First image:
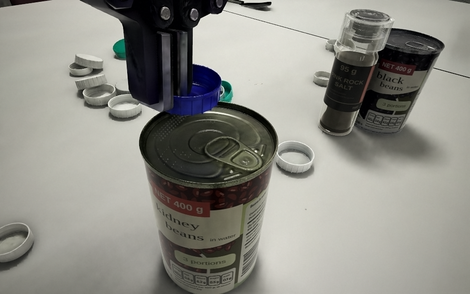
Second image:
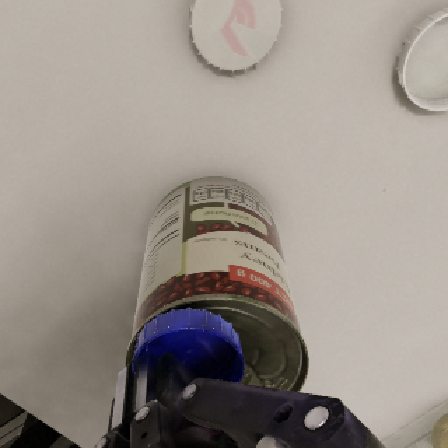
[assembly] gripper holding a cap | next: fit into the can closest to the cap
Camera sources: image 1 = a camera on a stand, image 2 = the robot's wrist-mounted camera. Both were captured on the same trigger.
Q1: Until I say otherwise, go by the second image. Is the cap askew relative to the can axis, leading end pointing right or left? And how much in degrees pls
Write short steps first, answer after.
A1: Leading end at (187, 347)
10 mm back along its center line: (188, 366)
If it were straight, that would be at (187, 366)
The difference has a component of 0.9 px right
At about 2.81 px/mm, that's 0.9 / 2.81 = 0.3 mm
Its back end leans asin(0.3 / 10) = 2° that way, so its leading end points left
So: left, 2°

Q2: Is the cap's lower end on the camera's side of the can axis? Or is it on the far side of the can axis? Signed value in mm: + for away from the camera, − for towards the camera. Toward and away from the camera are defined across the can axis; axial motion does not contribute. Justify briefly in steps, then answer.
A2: The second image: leading end at (187, 347), can at (216, 371)
The first image: leading end at (185, 97), can at (210, 134)
Let g be the gap along the axis, d the offset away from the second image's camera, and s the offset to the right in the second image
s ≈ -11.0 mm
In the second image it looks -8.9 mm out along the axis: 0.69 g + 0.72 d + 0.03 s = -8.9
In the first image it looks 21.5 mm out along the axis: 0.8 g - 0.59 d + 0.08 s = 21.5
Solving: g = 11.2 mm, d = -22.7 mm
So: -22.7
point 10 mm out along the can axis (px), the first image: (209, 119)
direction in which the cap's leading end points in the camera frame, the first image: [-0.09, 0.76, 0.64]
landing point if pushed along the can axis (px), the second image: (188, 328)
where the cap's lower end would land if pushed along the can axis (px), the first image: (186, 113)
